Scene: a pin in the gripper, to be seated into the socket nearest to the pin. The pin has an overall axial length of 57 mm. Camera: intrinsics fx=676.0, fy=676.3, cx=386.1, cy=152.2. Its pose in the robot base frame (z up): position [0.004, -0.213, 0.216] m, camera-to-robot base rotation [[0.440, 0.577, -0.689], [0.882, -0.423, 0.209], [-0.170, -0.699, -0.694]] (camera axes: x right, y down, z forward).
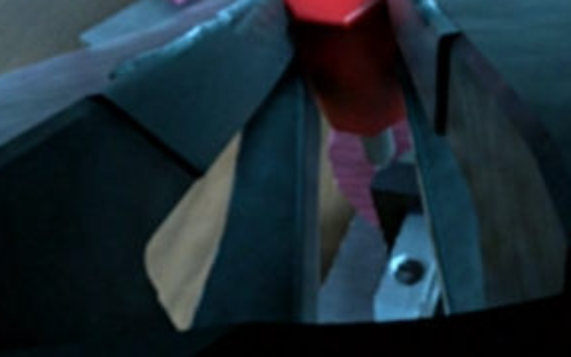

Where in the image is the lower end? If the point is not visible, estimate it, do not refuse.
x=382, y=163
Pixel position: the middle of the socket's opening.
x=408, y=269
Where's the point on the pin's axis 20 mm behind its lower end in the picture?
x=370, y=115
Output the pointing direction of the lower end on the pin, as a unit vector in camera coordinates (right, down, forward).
[0.09, 0.41, 0.91]
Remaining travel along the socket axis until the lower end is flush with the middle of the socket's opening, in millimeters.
36.1 mm
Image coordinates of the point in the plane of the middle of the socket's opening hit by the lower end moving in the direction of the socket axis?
x=410, y=271
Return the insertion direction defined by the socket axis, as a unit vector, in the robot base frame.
[0.00, 0.00, -1.00]
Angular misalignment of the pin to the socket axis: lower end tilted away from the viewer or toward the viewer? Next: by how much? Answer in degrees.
away, 21°
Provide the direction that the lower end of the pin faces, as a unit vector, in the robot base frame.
[-0.34, 0.10, -0.93]
